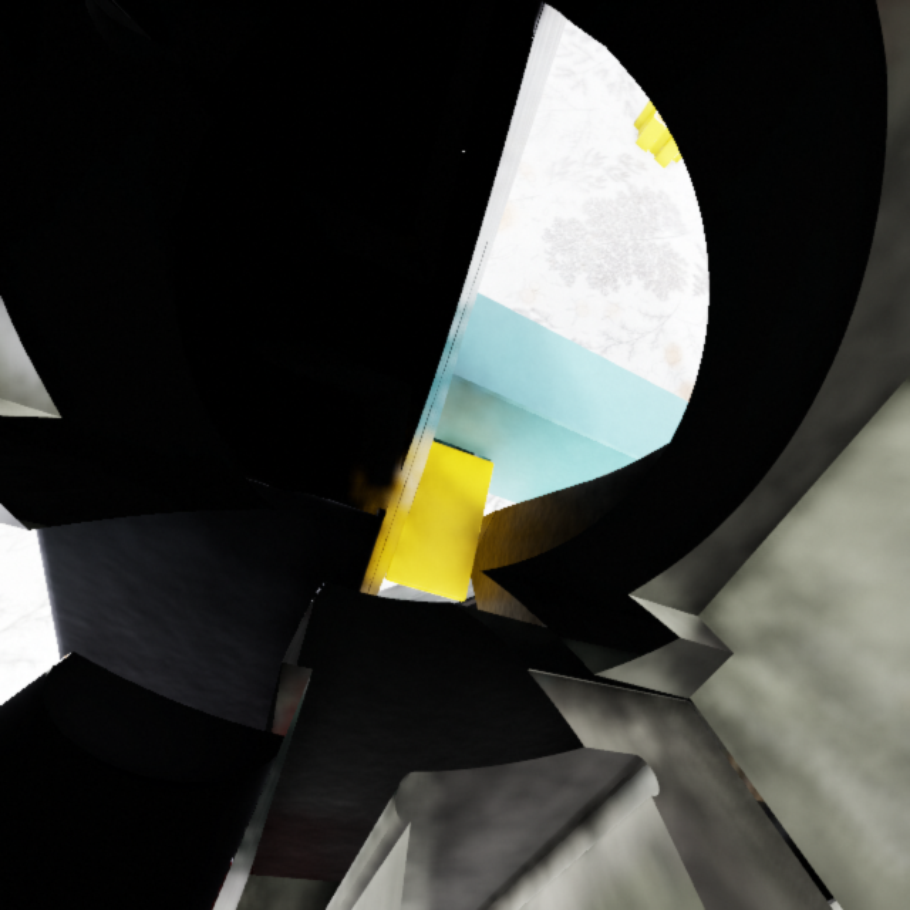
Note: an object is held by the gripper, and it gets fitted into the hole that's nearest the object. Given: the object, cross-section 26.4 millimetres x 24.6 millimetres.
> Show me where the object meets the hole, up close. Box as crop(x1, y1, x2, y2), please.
crop(330, 410, 600, 680)
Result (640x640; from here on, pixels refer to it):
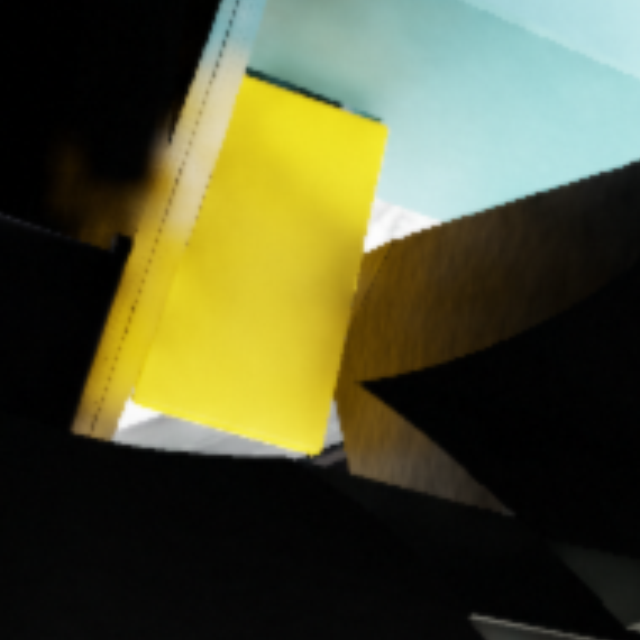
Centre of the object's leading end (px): [298, 124]
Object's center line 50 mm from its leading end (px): [214, 423]
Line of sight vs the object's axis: 66°
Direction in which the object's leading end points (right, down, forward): [0.25, -0.87, 0.43]
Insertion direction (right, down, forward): [0.23, -0.86, 0.46]
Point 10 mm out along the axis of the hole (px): [274, 166]
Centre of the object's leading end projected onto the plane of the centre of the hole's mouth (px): [301, 112]

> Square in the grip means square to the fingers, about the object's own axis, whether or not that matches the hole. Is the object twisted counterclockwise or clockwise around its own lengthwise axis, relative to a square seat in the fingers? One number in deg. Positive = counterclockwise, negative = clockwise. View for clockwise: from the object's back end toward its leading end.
+1

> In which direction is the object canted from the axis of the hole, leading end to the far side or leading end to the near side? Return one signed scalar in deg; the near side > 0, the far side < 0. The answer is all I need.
+2

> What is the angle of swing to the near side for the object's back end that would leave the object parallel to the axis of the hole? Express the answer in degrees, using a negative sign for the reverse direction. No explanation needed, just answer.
+2

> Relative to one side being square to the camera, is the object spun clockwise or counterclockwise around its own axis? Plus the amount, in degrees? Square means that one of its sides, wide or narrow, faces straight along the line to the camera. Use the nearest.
Clockwise, 8°

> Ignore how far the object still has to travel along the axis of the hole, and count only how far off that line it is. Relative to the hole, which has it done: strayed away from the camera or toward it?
toward

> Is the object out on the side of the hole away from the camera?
No

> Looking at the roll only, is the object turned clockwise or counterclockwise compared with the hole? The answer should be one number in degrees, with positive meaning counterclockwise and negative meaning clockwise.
+4

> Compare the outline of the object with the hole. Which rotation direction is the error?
Counterclockwise
